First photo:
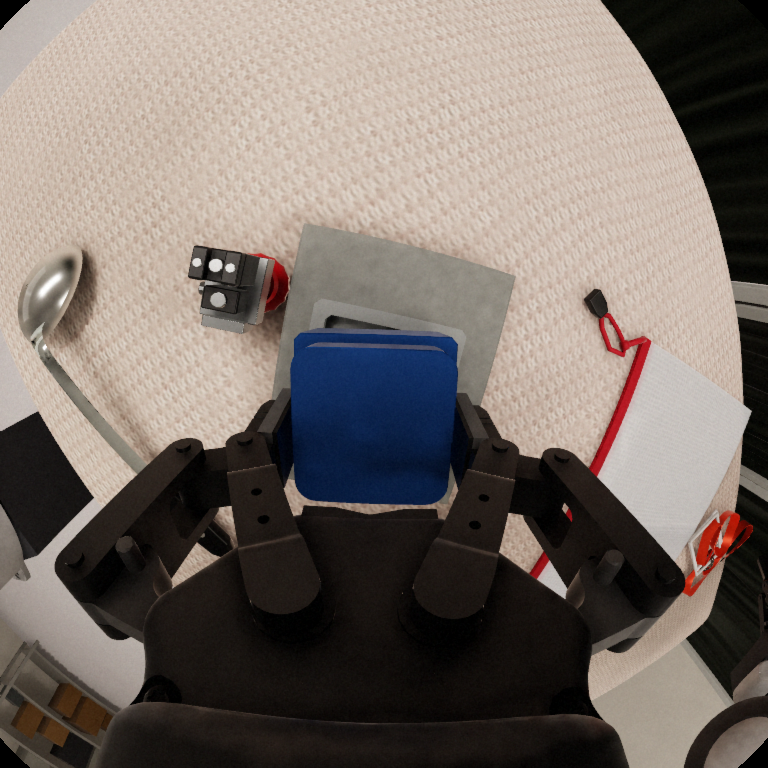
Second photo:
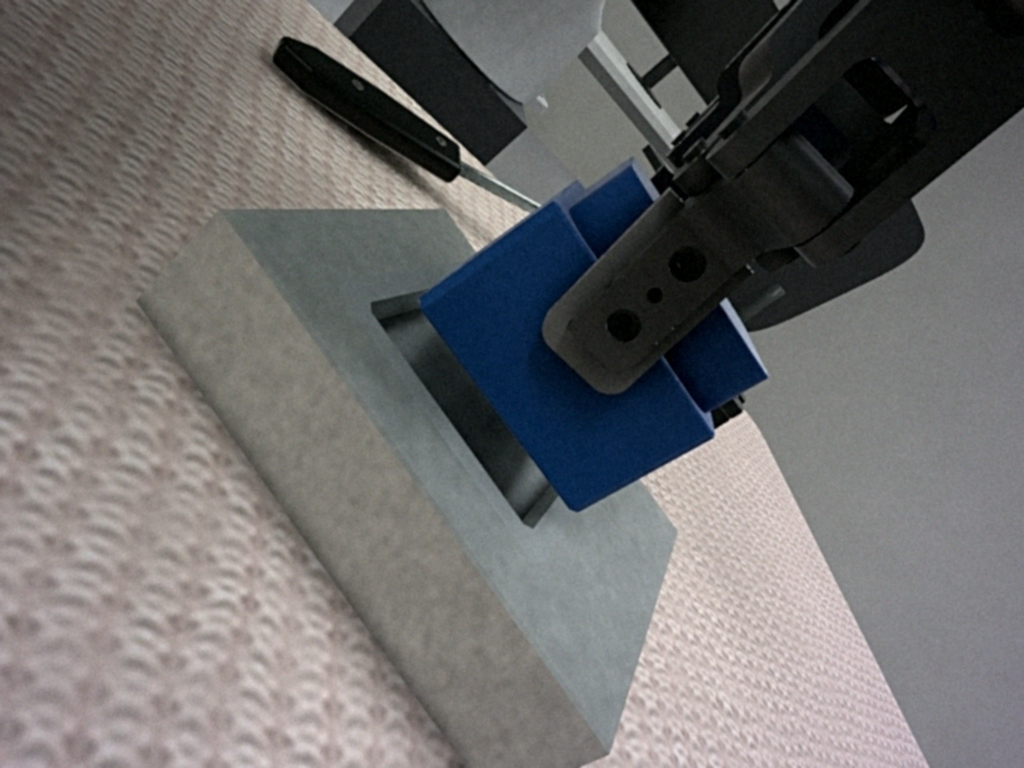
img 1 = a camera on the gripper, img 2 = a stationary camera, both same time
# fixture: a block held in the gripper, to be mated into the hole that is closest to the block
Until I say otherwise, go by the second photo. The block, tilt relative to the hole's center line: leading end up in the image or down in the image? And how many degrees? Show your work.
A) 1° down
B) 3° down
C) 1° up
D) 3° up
Leading end at [517, 372]
10 mm back along its center line: [548, 351]
If it were straight, that would be at [546, 350]
The difference has a component of 2.4 px down in the image
At about 3.94 px/mm, that's 2.4 / 3.94 = 0.6 mm
Its back end leans asin(0.6 / 10) = 3° that way, so its leading end points up in the image
Answer: D
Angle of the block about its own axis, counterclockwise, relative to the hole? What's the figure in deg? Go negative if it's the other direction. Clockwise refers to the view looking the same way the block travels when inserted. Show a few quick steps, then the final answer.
Across its leading end, its midline runs from [447, 275] to [584, 463]
Matched to the hole, that would run from [453, 272] to [581, 471]
So it's rolled about 11° counterclockwise
Answer: +11
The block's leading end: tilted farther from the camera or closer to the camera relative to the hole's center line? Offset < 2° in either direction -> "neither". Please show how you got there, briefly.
If it were straight, the block would be seen about 67° from end-on
It's seen about 72° from end-on
Its back end leans 72 - 67 = 5° farther from the camera, so its leading end points closer to the camera
Answer: closer
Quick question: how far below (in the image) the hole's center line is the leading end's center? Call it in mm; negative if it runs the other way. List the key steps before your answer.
Leading end at [517, 372], hole at [495, 387]
Gap along the axis ≈ 7.3 mm
Pushed straight in, it lands at [496, 387]
Its miss has a component of 0.8 px down in the image
Scale that way ≈ 3.81 px/mm
Offset = 0.8 / 3.81 = 0.2 mm
Answer: +0.2
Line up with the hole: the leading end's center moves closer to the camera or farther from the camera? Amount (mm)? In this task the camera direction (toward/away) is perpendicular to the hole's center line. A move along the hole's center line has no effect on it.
closer, 0.5 mm
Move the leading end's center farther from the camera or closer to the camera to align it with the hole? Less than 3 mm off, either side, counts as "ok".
ok
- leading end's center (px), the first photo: [375, 395]
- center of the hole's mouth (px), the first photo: [375, 391]
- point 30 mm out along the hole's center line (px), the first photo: [379, 412]
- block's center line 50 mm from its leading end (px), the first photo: [372, 429]
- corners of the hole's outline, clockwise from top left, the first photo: [326, 313], [452, 341], [419, 458], [303, 437]
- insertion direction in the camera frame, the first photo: [-0.07, -0.27, 0.96]
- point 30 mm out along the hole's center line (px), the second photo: [585, 321]
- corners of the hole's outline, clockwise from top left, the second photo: [364, 303], [470, 279], [593, 449], [530, 533]
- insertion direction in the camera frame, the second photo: [-0.74, 0.54, 0.40]
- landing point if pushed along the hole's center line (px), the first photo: [374, 390]
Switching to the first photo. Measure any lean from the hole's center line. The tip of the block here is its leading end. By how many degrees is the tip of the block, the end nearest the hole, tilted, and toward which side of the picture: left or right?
3° to the right
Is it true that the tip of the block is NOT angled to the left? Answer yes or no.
yes
